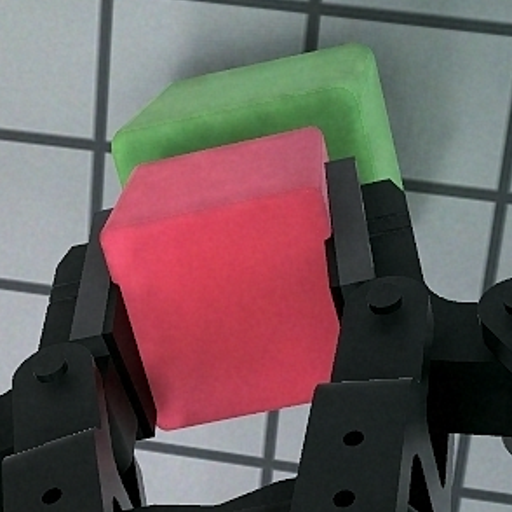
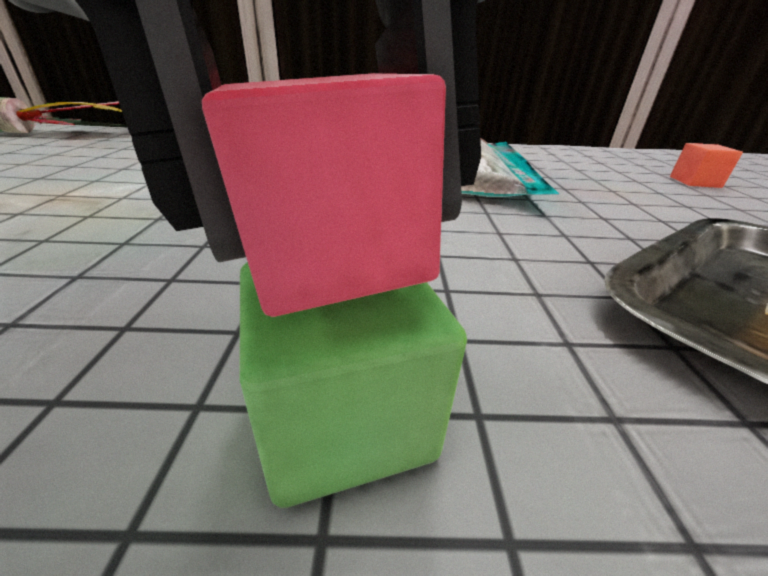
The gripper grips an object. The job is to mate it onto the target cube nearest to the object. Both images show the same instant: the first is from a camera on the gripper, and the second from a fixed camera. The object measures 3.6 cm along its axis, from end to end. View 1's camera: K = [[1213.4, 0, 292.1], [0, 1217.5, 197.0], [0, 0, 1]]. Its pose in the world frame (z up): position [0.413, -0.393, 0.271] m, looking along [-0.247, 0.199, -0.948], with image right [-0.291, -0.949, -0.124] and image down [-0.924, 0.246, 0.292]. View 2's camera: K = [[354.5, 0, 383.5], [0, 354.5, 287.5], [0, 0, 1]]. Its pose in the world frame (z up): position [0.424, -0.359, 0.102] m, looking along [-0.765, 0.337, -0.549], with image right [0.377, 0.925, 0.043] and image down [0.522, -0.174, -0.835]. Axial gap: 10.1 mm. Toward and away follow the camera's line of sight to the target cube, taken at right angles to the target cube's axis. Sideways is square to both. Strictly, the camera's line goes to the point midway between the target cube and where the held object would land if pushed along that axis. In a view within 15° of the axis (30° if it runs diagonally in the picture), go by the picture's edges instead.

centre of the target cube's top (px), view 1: (256, 230)
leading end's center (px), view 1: (249, 234)
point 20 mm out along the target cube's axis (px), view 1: (239, 266)
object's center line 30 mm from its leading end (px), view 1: (237, 299)
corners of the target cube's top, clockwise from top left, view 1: (108, 140), (350, 89), (402, 320), (170, 360)
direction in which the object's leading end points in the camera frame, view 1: [0.03, -0.32, 0.95]
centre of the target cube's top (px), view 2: (341, 290)
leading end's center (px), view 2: (339, 260)
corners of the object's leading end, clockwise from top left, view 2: (259, 243), (386, 221), (442, 281), (264, 322)
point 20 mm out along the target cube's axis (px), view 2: (339, 216)
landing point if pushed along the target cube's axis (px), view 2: (340, 296)
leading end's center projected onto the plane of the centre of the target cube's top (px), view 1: (257, 218)

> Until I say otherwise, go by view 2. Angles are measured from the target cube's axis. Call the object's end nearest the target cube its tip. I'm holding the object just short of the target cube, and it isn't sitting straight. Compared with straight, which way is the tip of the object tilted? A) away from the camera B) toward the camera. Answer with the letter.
B

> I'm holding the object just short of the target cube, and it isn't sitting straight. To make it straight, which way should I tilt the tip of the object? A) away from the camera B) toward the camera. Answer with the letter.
A

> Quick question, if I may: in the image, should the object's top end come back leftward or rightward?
It should come back 5.5° rightward.

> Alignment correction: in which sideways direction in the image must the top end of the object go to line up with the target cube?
Right

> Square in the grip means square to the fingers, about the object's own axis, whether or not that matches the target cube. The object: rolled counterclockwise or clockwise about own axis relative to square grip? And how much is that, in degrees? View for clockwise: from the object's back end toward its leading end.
0.0°

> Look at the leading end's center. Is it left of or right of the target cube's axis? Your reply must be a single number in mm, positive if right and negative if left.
-0.3

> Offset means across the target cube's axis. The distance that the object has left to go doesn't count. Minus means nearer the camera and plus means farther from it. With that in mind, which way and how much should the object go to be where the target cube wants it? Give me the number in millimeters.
+2.6 mm

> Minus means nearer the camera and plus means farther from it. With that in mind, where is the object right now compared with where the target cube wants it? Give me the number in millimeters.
-2.6 mm
